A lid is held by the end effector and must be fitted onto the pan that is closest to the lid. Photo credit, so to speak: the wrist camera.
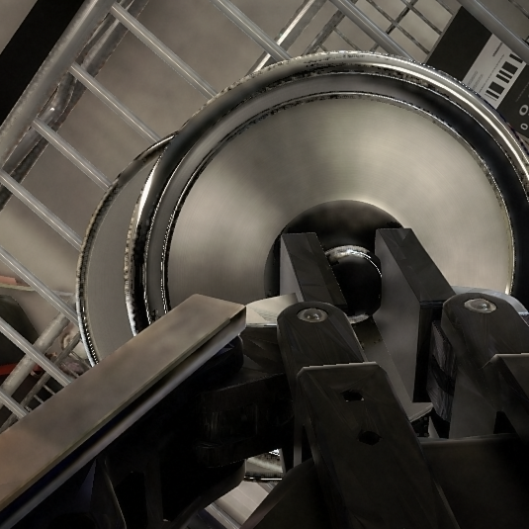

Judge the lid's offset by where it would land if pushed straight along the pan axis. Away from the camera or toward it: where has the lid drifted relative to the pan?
Toward it

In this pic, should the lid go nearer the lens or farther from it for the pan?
Farther

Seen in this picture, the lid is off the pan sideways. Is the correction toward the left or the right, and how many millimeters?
Toward the left, 15.3 mm

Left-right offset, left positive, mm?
-15.3 mm

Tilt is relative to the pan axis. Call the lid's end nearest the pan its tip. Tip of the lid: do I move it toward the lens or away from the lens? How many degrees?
Toward the lens, 8°

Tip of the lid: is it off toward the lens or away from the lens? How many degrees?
Away from the lens, 8°
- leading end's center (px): x=338, y=275
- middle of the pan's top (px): x=254, y=312
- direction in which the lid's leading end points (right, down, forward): [-0.04, -0.24, 0.97]
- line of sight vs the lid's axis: 16°
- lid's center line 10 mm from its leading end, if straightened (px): x=335, y=286
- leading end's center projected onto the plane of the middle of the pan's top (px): x=340, y=264
